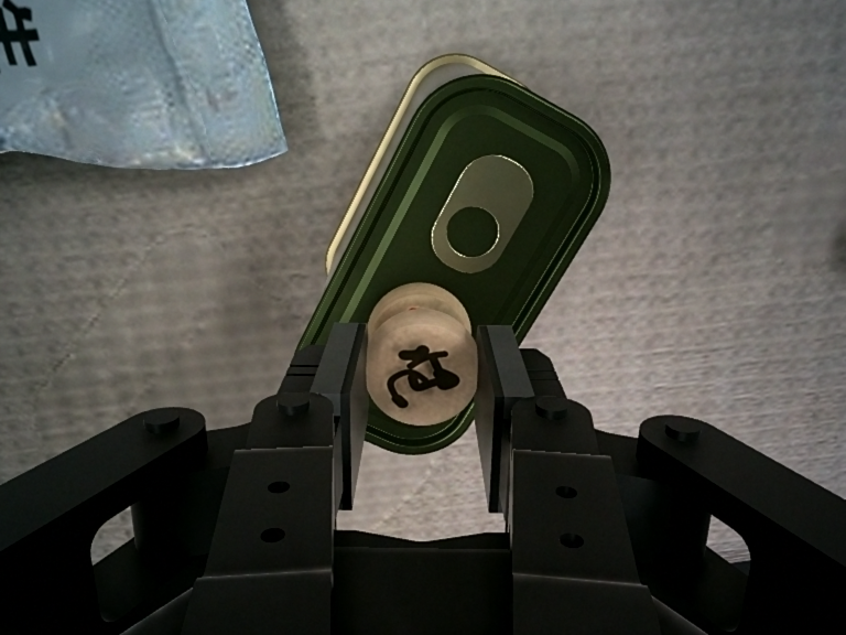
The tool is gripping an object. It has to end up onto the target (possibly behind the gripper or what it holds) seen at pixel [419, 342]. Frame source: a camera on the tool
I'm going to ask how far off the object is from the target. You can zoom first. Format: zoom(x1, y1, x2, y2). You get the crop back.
zoom(320, 190, 530, 400)
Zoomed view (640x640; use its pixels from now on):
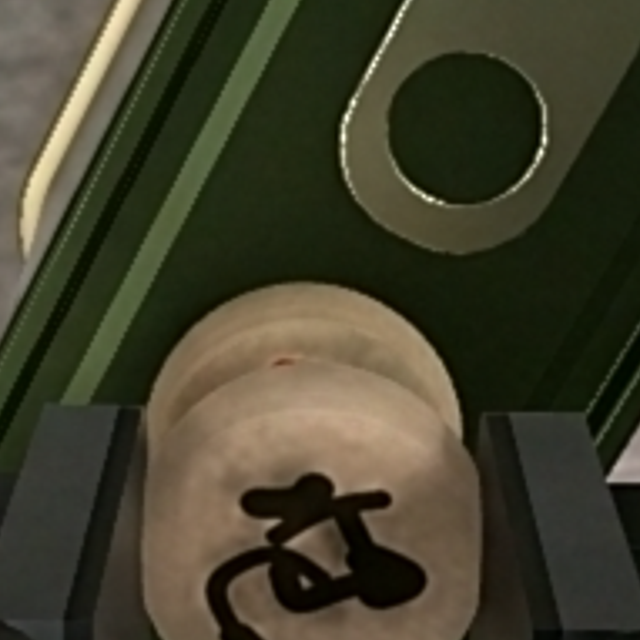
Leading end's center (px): (311, 508)
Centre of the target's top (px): (304, 465)
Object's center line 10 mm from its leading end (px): (311, 573)
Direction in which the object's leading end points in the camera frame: [0.00, -0.39, 0.92]
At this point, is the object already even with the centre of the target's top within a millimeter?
No
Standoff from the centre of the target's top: 12.3 mm
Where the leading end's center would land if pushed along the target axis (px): (307, 440)
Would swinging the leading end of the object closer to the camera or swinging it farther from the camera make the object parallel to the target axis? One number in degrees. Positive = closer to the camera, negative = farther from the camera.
-1
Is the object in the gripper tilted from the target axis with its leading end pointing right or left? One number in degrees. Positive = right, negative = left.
1
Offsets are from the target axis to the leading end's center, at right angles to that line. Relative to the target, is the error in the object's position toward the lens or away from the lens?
Toward the lens
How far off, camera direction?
2.1 mm too close to the camera.
